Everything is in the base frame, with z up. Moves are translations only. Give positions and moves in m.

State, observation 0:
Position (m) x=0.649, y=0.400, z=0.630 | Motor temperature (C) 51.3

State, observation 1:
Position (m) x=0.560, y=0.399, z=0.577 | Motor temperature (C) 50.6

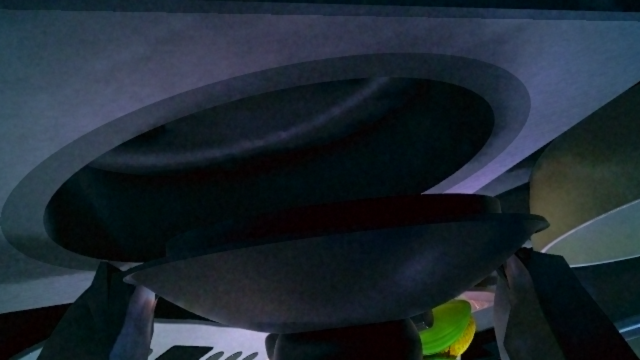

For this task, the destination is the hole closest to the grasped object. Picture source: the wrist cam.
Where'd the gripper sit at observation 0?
x=0.649, y=0.400, z=0.630
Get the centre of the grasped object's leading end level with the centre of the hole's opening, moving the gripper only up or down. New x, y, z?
x=0.560, y=0.399, z=0.571
